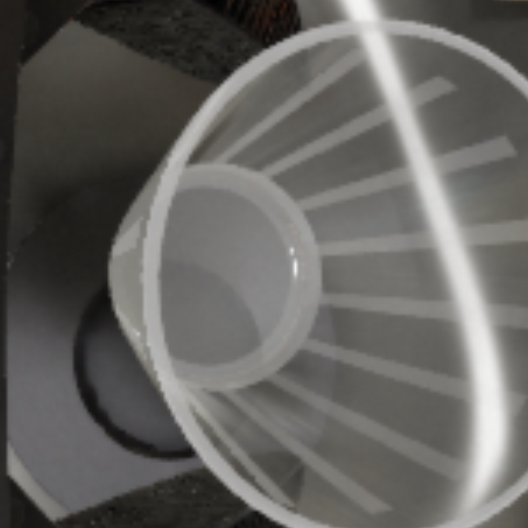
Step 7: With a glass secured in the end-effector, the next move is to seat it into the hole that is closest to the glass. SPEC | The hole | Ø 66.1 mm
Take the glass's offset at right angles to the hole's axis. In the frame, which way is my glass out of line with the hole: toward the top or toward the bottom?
top
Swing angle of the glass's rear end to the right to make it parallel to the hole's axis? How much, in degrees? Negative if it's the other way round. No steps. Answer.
-1
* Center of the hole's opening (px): (170, 361)
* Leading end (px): (209, 276)
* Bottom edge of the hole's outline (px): (173, 460)
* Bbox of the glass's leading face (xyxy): [112, 175, 300, 376]
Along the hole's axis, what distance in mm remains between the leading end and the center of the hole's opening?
Unclear when looking along the axis: roughly 17 to 48 mm. A look from the side would help.
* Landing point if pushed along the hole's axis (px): (187, 275)
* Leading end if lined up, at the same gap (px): (190, 371)
